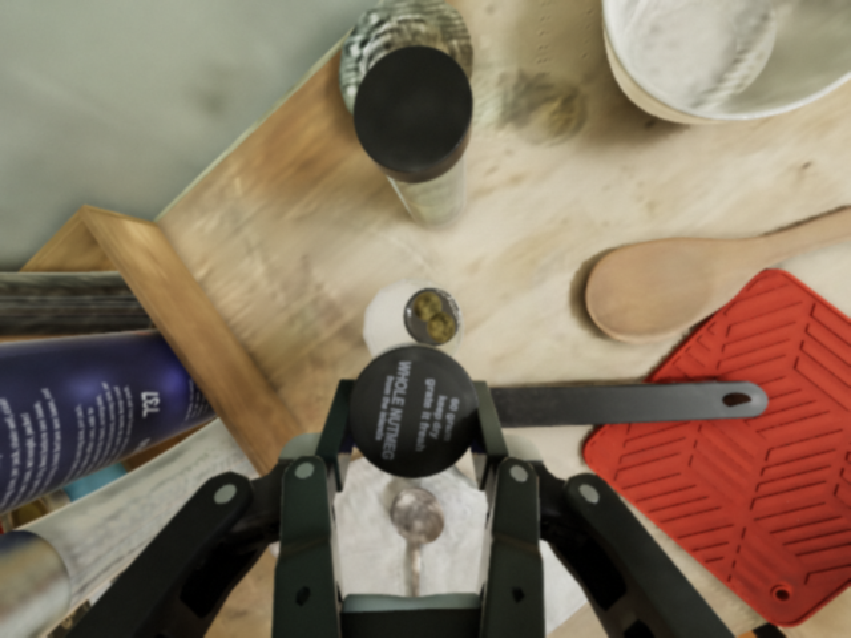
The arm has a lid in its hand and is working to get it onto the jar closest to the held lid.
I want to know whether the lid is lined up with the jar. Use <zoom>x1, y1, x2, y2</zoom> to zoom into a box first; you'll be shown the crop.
<zoom>200, 218, 620, 638</zoom>
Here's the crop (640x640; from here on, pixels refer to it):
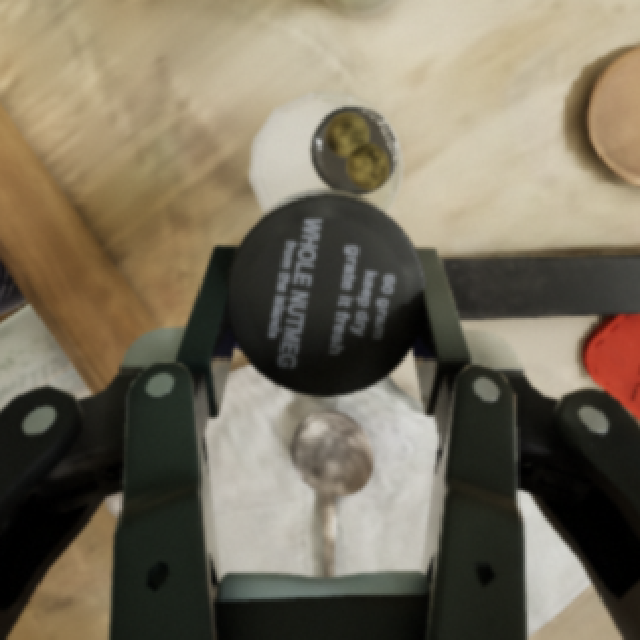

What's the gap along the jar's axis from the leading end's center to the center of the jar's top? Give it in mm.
Can't tell exactly from nearly end-on: roughly 0 to 12 mm. A side view would settle it.

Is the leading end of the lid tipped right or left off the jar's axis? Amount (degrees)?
left, 11.9 deg

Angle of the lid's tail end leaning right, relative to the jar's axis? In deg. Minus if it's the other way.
11.9

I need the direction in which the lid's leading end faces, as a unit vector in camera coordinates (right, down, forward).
[-0.07, -0.02, 1.00]

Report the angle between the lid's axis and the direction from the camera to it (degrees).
16.9 deg

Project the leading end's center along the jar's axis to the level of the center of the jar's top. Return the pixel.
[330, 271]

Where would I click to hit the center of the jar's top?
[322, 169]

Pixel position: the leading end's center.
[325, 280]

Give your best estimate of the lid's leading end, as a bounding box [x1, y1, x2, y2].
[233, 188, 415, 371]

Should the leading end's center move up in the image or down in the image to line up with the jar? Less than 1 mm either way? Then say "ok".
up

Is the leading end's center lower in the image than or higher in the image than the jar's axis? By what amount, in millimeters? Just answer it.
lower, 29.9 mm

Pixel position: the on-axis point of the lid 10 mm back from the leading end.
[326, 292]

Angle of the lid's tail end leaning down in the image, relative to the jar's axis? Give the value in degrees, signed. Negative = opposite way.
-1.8
